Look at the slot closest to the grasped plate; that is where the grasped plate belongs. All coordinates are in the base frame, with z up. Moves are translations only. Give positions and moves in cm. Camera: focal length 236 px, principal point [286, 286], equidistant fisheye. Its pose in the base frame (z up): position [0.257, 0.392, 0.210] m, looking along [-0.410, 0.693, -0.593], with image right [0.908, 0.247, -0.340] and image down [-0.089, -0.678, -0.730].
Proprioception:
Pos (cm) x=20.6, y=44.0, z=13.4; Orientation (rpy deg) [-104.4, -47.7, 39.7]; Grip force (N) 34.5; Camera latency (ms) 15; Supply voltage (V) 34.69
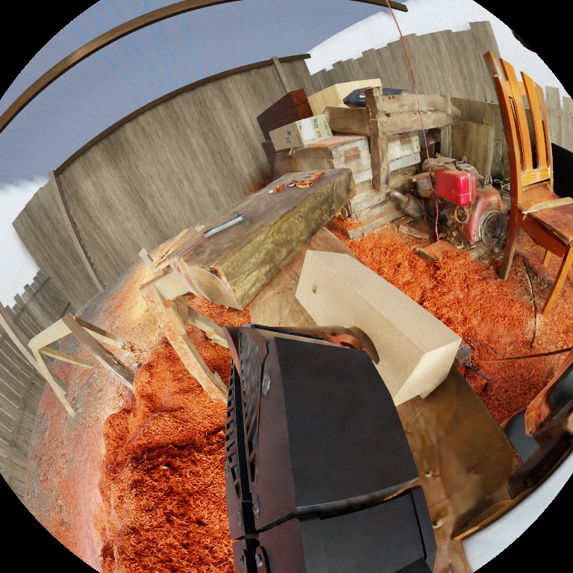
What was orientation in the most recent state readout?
[-104.4, -47.7, 39.7]
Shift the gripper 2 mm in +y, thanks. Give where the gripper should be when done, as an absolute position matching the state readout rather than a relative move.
x=20.6, y=44.2, z=13.4
